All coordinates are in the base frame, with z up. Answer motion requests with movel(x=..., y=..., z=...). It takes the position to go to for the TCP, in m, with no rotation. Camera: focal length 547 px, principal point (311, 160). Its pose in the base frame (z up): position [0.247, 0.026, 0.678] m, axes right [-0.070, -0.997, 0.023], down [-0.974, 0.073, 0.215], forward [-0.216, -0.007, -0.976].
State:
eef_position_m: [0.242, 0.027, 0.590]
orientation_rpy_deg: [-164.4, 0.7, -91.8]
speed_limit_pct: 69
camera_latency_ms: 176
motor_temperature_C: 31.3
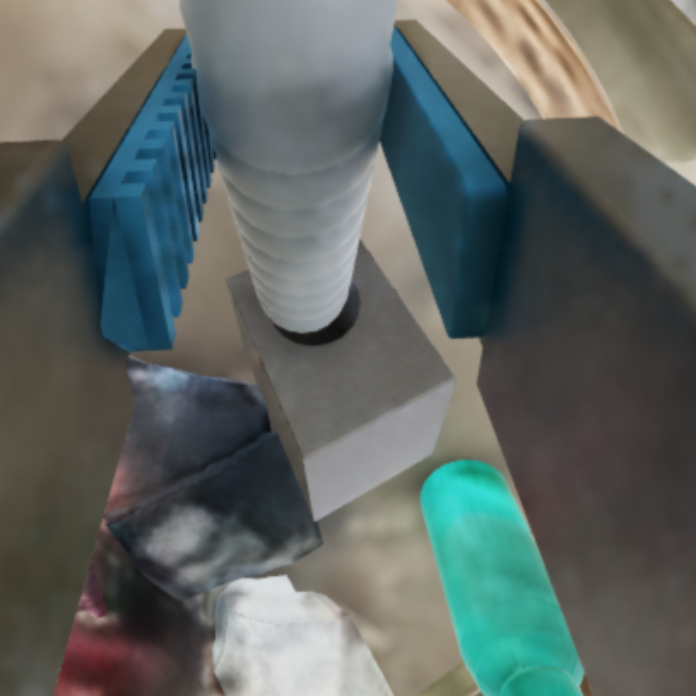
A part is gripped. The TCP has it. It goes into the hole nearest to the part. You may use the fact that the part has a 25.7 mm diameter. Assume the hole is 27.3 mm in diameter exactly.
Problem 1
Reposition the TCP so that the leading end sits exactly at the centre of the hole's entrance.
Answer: movel(x=0.235, y=0.024, z=0.586)
